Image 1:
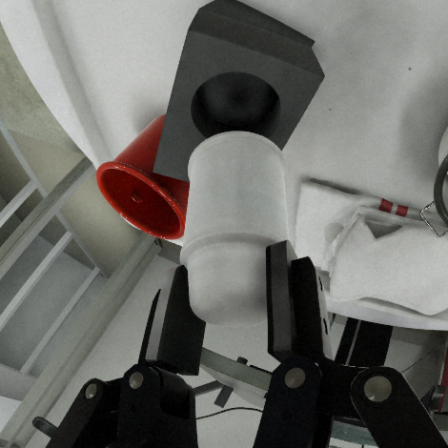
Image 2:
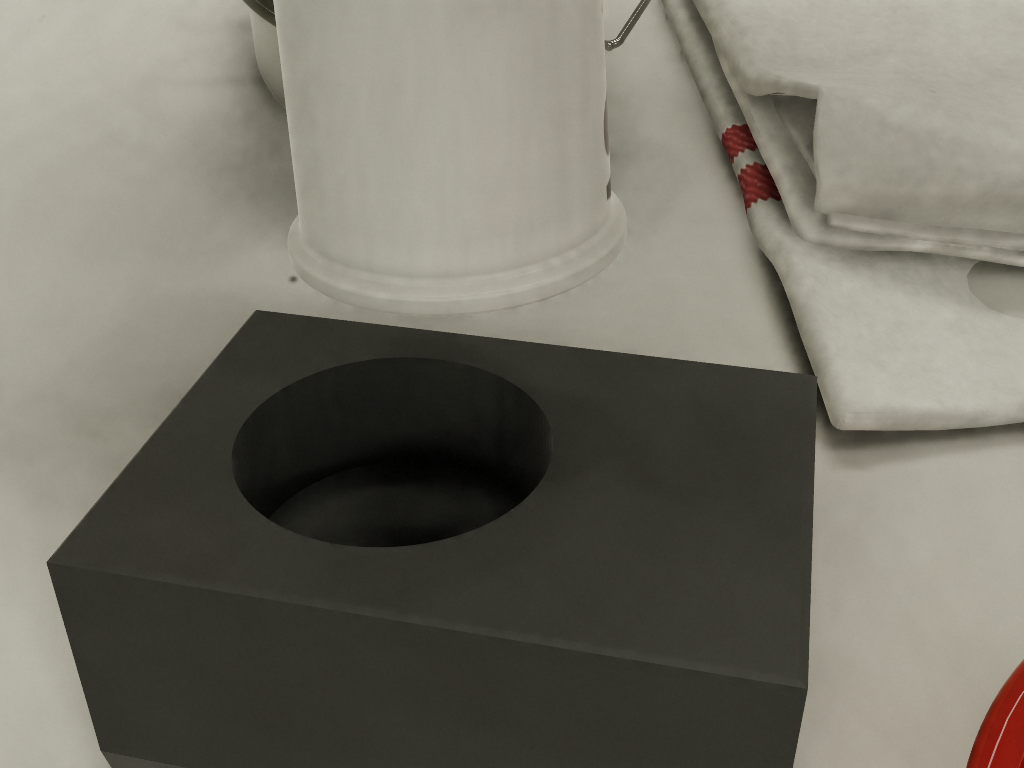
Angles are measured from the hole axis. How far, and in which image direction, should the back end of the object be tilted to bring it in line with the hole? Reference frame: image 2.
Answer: 3° to the right

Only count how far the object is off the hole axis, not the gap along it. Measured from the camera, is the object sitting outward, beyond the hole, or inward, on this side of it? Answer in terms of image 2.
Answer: Outward

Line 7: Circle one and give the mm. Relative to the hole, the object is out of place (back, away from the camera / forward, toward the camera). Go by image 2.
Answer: Back, away from the camera, 2.1 mm

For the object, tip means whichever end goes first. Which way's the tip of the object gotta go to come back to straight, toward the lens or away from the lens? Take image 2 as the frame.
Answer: Away

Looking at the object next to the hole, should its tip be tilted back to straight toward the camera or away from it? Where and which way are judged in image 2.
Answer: Its tip should be tilted back away from the camera.

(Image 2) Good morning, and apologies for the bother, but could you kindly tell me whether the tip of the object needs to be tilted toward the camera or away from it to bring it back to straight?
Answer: Away

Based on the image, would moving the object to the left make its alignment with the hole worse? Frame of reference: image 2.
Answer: No
